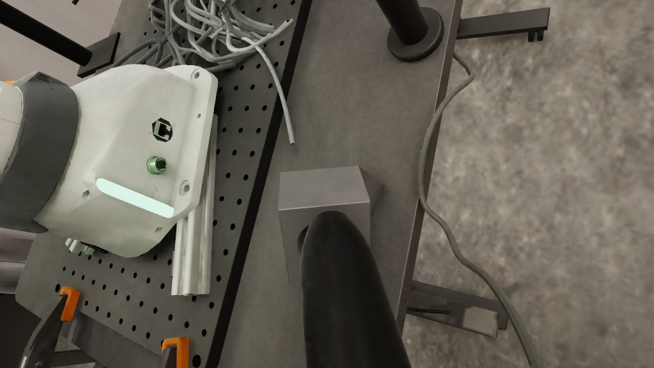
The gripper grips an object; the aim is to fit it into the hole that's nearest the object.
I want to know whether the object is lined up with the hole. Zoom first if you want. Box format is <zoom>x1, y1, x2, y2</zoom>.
<zoom>160, 38, 490, 368</zoom>
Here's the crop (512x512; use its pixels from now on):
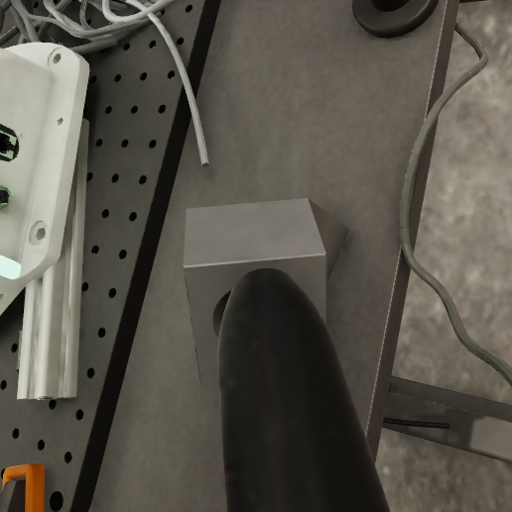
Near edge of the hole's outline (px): (253, 281)
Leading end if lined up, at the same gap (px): (262, 344)
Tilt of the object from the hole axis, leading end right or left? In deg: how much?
Left, 1°
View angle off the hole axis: 39°
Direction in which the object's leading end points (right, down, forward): [-0.11, -0.52, 0.85]
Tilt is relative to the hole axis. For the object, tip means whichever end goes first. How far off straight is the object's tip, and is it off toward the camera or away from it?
2°, toward the camera
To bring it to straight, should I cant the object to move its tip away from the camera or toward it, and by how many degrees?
Tip away from the camera, 2°
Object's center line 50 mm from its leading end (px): (282, 394)
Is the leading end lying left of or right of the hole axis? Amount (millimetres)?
Right, 3 mm
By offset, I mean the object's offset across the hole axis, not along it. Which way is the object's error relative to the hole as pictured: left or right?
Right
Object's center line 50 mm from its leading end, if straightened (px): (278, 392)
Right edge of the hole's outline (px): (305, 313)
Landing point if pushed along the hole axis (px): (260, 270)
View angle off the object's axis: 38°
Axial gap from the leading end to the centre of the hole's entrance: 15 mm
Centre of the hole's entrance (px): (258, 319)
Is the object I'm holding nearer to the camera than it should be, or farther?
It's nearer than it should be.
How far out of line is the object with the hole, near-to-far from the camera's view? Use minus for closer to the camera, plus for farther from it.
-25 mm
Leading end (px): (263, 292)
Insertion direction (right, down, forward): [-0.08, -0.50, 0.86]
